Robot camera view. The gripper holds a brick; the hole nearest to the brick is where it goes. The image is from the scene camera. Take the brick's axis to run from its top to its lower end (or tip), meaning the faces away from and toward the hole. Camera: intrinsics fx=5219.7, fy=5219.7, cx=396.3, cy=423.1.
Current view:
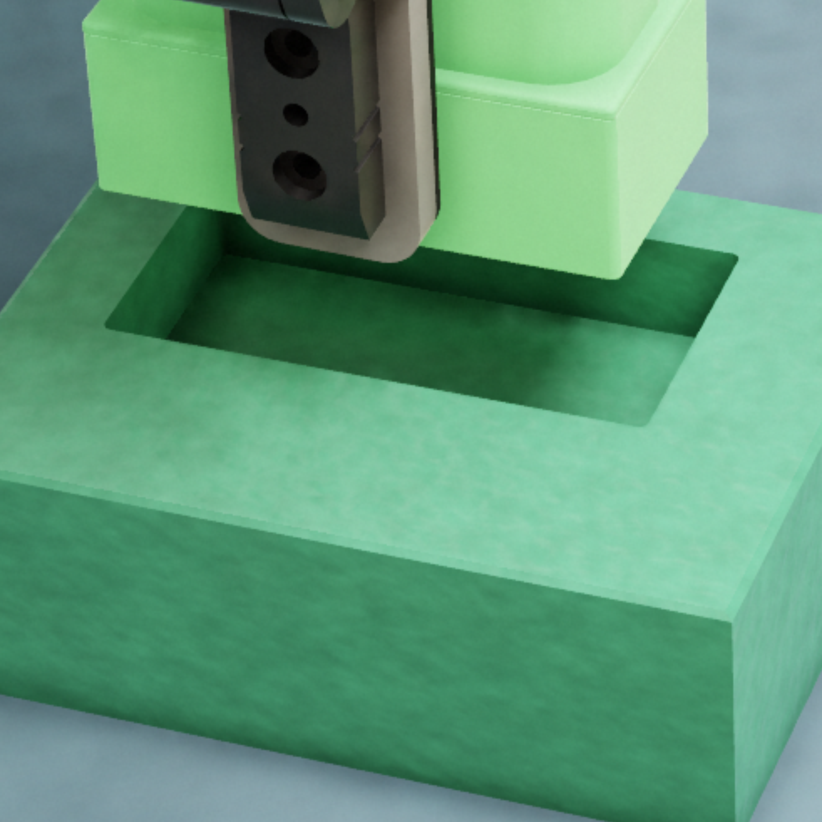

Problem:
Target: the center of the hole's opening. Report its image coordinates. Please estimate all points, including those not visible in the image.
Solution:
(422, 291)

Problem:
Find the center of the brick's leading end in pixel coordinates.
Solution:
(404, 160)

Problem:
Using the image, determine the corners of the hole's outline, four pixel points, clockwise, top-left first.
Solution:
(215, 164), (741, 255), (645, 428), (101, 327)

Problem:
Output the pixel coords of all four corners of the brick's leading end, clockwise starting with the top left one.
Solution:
(205, 47), (710, 131), (618, 281), (96, 189)

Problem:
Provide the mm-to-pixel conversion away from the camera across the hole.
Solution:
5.0

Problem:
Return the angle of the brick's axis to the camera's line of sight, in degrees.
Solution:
57 degrees

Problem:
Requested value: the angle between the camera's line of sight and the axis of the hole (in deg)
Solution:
54 degrees

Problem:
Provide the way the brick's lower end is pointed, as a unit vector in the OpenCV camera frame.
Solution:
[0.05, 0.81, 0.59]

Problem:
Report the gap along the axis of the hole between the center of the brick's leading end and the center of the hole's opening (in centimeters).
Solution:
1.7 cm

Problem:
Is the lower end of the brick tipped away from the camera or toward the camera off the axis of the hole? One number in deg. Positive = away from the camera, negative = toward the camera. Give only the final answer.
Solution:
-1

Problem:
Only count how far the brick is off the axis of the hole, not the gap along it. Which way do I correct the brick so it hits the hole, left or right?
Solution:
right

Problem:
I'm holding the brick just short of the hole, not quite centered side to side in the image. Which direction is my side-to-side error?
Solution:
Leftward.

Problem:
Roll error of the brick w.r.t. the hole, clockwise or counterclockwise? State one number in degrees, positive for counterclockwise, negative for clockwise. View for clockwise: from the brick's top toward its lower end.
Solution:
-1

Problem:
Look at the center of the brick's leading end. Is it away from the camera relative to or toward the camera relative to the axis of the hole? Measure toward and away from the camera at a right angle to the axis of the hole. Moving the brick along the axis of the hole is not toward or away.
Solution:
away

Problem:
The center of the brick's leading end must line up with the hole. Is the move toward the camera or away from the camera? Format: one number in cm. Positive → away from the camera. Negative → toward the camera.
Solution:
-0.3

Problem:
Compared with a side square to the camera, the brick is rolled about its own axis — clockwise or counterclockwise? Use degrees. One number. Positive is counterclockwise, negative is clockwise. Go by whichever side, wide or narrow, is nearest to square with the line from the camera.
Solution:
-23
